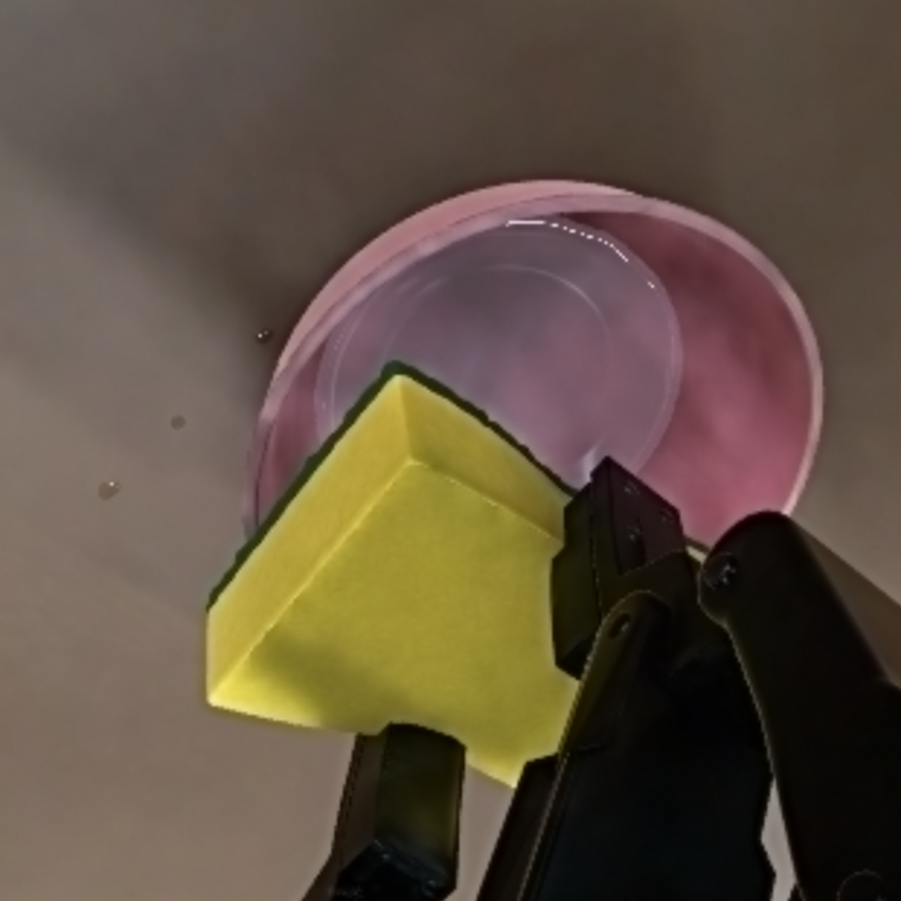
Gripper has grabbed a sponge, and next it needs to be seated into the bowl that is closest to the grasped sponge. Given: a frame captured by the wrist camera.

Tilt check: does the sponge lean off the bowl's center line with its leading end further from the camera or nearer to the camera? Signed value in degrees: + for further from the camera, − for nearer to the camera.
-3

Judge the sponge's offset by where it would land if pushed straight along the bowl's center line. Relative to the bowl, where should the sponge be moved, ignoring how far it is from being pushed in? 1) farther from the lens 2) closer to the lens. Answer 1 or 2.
2

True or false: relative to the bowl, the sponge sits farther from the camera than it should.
True

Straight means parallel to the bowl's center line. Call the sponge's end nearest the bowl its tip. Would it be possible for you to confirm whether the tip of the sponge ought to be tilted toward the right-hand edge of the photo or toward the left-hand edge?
It ought to be tilted toward the left-hand edge.

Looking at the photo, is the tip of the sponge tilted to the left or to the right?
To the right.
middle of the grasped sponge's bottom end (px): (485, 570)
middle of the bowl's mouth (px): (549, 496)
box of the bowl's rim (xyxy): [261, 213, 813, 691]
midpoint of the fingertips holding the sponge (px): (508, 606)
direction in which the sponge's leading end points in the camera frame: [-0.21, -0.69, 0.69]
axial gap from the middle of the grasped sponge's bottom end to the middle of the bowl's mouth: 11.0 mm
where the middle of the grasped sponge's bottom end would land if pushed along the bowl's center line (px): (475, 539)
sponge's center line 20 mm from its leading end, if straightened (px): (507, 632)
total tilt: 4°
